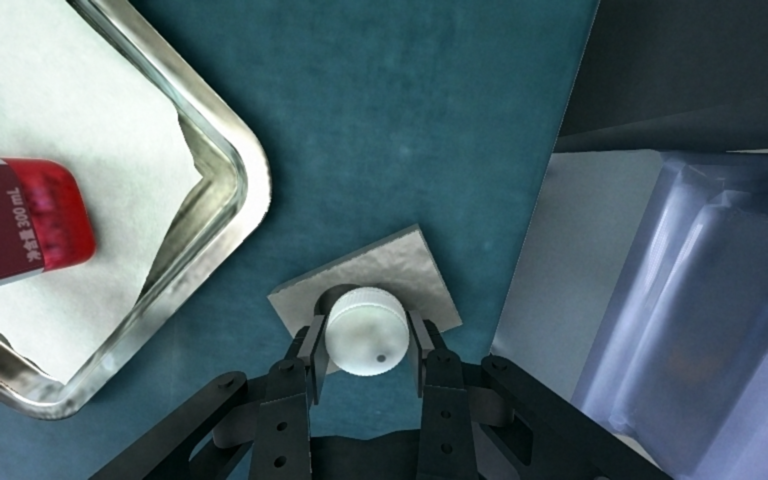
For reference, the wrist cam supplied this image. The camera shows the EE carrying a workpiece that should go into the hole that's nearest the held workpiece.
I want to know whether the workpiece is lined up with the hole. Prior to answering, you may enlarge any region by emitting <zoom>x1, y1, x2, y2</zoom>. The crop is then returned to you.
<zoom>290, 220, 470, 400</zoom>
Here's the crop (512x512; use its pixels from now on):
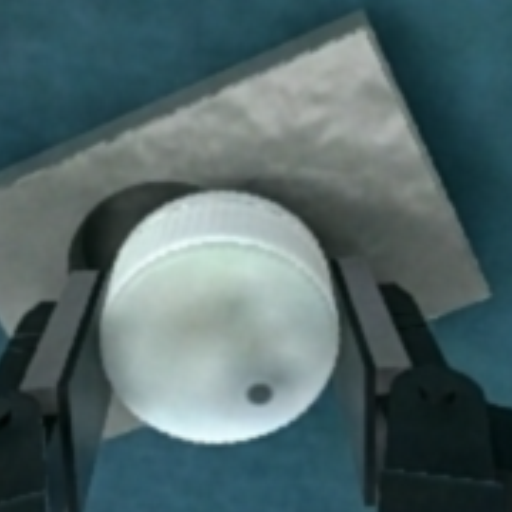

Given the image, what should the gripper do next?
Swing the workpiece's tail end 6 degrees left, pivoting on its leading end. Move the workpiece 9.9 mm left and 4.5 mm farther from the camera. Then slide it straight in.
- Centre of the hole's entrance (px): (171, 277)
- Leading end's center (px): (221, 287)
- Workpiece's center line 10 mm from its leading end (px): (220, 319)
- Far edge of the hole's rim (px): (149, 364)
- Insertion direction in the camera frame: [0.05, -0.26, 0.96]
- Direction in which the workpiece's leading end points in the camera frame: [-0.05, -0.28, 0.96]
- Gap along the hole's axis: 5.8 mm
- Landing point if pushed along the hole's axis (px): (224, 270)
